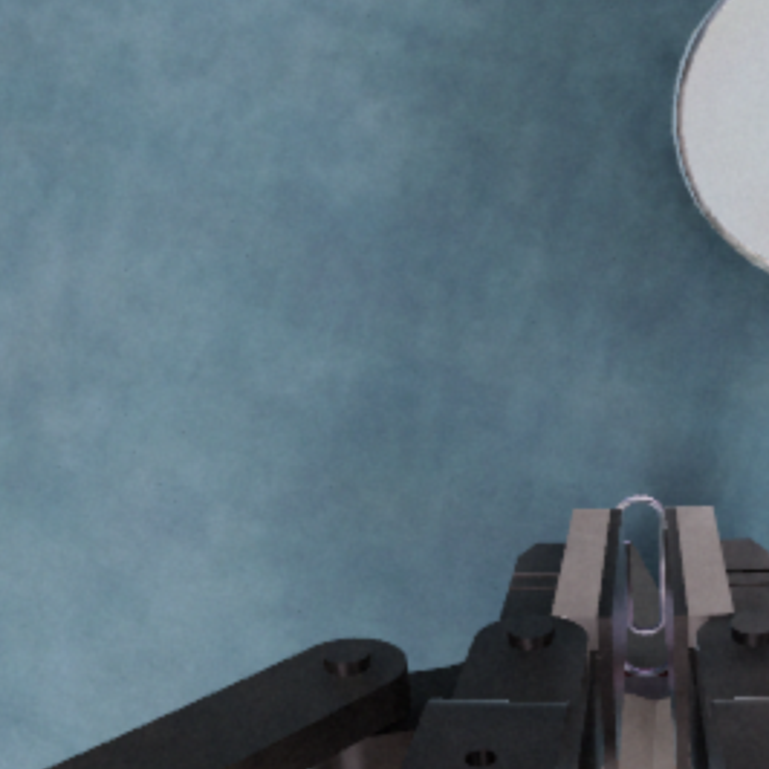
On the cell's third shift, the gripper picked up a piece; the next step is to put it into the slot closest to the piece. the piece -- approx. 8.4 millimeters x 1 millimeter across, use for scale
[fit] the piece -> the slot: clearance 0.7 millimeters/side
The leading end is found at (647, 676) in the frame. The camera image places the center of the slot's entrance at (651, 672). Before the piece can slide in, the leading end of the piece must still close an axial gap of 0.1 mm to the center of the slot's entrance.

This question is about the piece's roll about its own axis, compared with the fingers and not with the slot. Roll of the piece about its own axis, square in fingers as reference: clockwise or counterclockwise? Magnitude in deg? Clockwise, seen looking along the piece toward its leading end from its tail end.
3° counterclockwise
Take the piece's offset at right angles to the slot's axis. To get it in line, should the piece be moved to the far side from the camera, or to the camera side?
To the far side from the camera, 1.5 mm.
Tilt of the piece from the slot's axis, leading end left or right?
Right
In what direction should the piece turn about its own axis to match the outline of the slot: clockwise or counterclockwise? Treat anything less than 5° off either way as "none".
none
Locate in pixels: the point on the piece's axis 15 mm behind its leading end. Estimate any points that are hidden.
(644, 585)
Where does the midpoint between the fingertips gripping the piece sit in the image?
(644, 592)
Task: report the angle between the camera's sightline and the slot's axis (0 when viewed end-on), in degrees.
60
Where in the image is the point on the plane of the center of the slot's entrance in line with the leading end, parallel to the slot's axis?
(647, 677)
